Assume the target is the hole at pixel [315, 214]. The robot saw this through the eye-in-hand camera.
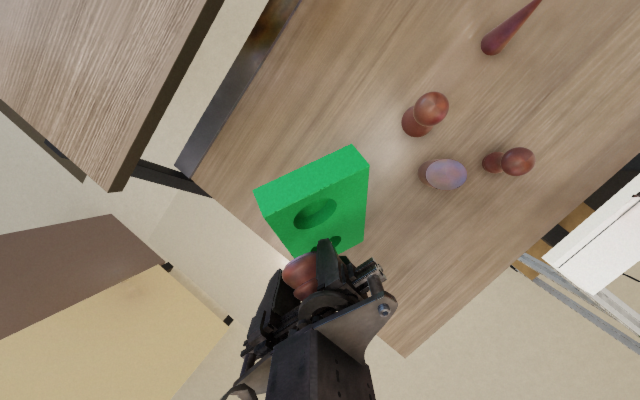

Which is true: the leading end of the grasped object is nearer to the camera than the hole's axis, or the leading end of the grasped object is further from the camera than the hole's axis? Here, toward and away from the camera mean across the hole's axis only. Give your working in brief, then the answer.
Leading end at (301, 260), hole at (315, 214)
Gap along the axis ≈ 23.9 mm
Pushed straight in, it lands at (289, 234)
Its miss has a component of 5.2 px further from the camera
Scale that way ≈ 0.61 px/mm
Offset = 5.2 / 0.61 = 8.5 mm
Answer: Further
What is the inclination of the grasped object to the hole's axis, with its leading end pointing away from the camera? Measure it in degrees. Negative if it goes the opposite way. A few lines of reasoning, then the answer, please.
If it were straight, the grasped object would be seen about 70° from end-on
It's seen about 74° from end-on
Its back end leans 74 - 70 = 4° further from the camera, so its leading end points nearer to the camera
Answer: -4
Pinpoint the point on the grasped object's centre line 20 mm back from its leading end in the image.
(313, 286)
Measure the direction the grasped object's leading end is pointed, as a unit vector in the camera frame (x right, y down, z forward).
[-0.43, -0.78, 0.45]
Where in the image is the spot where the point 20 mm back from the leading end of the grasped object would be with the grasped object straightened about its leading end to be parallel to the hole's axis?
(313, 286)
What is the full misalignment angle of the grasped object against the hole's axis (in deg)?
4°
